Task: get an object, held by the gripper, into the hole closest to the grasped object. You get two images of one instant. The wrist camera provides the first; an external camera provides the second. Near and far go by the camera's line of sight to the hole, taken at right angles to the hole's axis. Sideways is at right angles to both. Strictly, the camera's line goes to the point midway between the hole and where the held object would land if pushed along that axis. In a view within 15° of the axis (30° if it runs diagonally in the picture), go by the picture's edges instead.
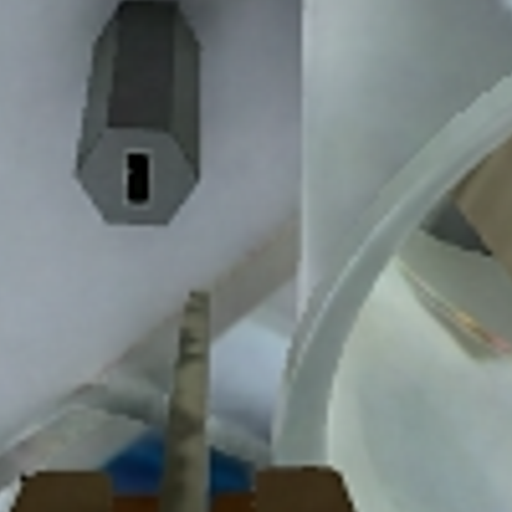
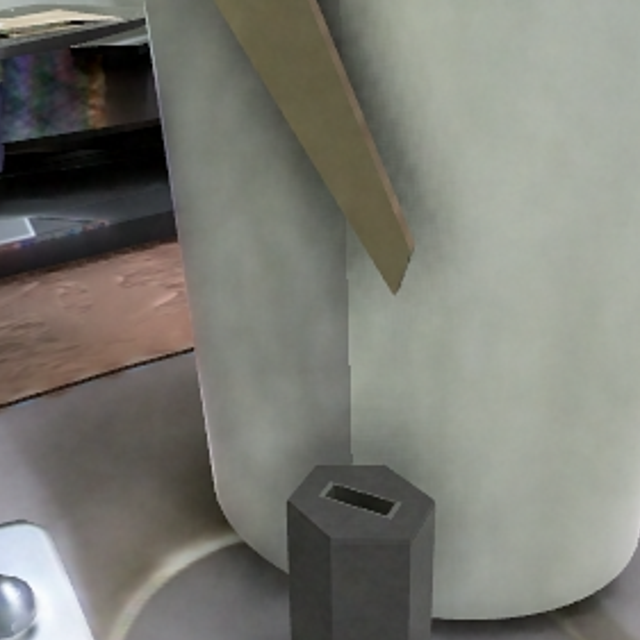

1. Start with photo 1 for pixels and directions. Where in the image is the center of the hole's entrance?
x=137, y=178
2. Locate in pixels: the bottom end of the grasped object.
x=199, y=294
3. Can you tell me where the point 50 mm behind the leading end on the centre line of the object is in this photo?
x=192, y=439
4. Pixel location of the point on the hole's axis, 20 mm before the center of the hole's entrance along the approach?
x=129, y=271
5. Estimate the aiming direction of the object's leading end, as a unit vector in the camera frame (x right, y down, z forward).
[-0.01, -0.28, 0.96]
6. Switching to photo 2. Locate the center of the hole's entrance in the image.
x=359, y=499
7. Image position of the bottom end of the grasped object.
x=401, y=291
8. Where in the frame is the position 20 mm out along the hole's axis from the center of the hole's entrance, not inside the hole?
x=359, y=331
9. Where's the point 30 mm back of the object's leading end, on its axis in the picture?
x=284, y=25
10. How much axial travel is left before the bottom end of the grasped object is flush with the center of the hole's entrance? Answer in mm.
21.5 mm
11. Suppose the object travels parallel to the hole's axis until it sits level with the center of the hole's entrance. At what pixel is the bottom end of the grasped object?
x=398, y=468
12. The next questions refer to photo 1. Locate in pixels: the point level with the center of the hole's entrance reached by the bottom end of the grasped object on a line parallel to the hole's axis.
x=200, y=192
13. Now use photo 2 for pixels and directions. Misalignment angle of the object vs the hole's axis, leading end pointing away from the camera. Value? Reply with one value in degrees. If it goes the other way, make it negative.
-6.6
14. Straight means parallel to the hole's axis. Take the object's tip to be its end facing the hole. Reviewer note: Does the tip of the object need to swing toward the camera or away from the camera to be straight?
The tip needs to swing 6.6° away from the camera.
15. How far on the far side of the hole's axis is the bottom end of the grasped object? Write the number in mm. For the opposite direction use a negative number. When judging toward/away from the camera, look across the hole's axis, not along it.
+6.6
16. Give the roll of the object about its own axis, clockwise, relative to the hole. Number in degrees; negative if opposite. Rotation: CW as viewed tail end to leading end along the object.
-3.6
